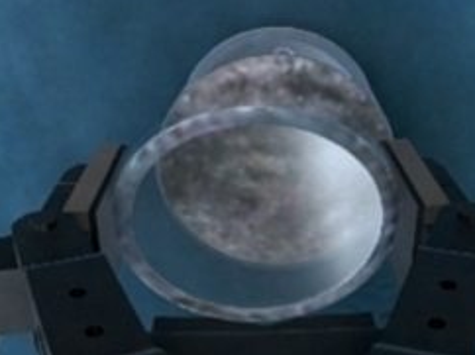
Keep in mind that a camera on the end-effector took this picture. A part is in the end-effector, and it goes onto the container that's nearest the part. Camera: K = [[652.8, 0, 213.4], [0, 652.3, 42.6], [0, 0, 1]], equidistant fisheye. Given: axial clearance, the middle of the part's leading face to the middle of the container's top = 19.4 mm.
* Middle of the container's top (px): [275, 167]
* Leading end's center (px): [255, 211]
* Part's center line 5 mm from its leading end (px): [255, 226]
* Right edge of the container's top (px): [395, 174]
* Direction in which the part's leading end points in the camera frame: [0.04, -0.44, 0.90]
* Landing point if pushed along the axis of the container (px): [259, 171]
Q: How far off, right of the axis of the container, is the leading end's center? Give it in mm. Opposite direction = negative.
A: -3.8
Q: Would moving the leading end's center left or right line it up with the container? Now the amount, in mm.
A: 3.8 mm right
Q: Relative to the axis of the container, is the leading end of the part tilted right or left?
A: Left
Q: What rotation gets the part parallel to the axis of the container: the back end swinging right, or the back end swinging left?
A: Left
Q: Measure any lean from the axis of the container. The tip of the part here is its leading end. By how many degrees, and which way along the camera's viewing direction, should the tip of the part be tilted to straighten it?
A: 10° away from the camera
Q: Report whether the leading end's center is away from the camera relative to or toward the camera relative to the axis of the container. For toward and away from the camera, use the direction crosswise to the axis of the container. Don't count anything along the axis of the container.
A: Away
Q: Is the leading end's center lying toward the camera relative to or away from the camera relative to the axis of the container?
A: Away
